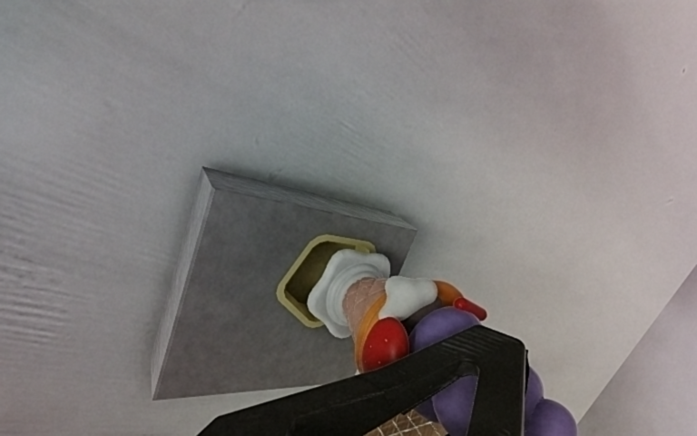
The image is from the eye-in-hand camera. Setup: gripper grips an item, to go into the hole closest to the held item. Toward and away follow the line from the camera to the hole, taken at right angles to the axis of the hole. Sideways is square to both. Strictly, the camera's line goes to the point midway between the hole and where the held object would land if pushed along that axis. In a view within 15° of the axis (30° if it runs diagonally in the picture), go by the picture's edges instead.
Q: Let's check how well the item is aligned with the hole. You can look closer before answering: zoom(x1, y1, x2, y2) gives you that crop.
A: zoom(230, 66, 600, 436)
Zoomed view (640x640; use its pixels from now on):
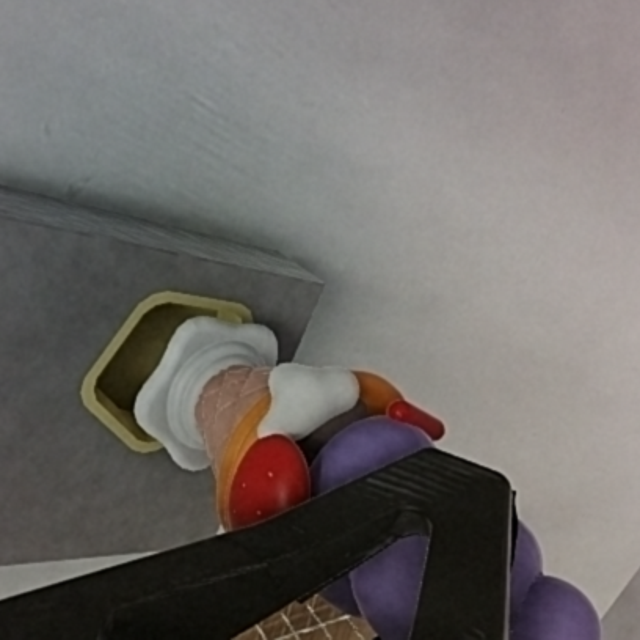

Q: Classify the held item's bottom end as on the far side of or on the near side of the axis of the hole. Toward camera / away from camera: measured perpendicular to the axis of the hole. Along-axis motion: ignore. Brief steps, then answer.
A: Leading end at (209, 388), hole at (175, 372)
Gap along the axis ≈ 7.5 mm
Pushed straight in, it lands at (197, 373)
Its miss has a component of 14.2 px to the far side
Scale that way ≈ 2.76 px/mm
Offset = 14.2 / 2.76 = 5.1 mm
=> far side

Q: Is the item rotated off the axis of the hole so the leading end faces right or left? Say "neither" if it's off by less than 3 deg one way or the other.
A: left

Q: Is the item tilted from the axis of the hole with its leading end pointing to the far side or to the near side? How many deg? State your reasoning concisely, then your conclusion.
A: Leading end at (209, 388)
50 mm back along its center line: (341, 486)
If it were straight, that would be at (325, 526)
The difference has a component of 14.6 px to the near side
At about 2.84 px/mm, that's 14.6 / 2.84 = 5.1 mm
Its tail end leans asin(5.1 / 50) = 6° that way, so its leading end points to the far side
=> 6 deg to the far side

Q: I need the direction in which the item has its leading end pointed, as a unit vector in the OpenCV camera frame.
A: [-0.51, -0.22, 0.83]

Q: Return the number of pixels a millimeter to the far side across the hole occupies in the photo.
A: 2.8

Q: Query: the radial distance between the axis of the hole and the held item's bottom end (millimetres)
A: 6.7
